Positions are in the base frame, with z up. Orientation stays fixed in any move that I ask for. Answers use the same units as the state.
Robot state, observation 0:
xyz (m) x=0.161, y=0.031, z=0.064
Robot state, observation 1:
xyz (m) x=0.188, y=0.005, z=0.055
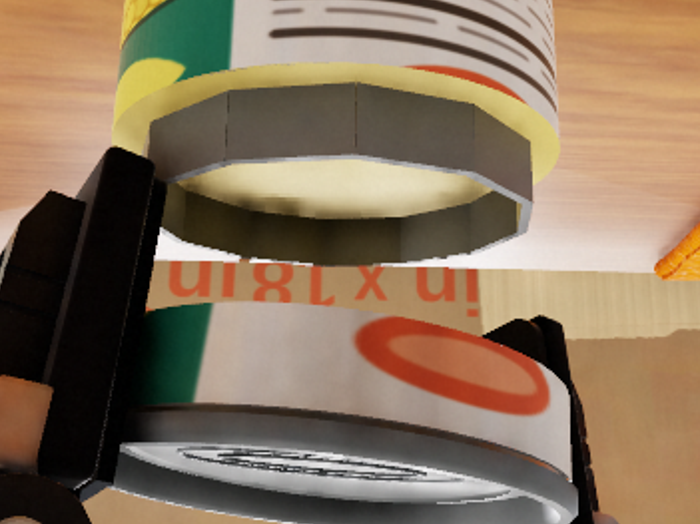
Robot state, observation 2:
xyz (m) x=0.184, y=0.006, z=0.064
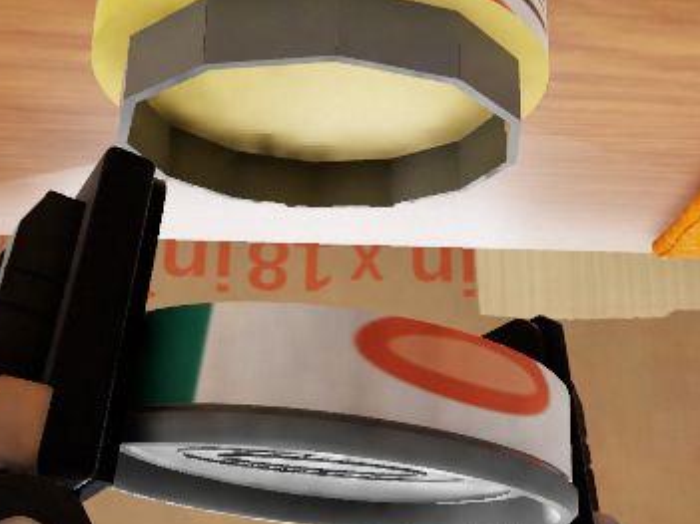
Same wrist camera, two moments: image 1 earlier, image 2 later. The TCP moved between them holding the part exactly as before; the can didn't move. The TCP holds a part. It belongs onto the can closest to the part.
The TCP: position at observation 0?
x=0.161, y=0.031, z=0.064

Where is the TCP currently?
x=0.184, y=0.006, z=0.064
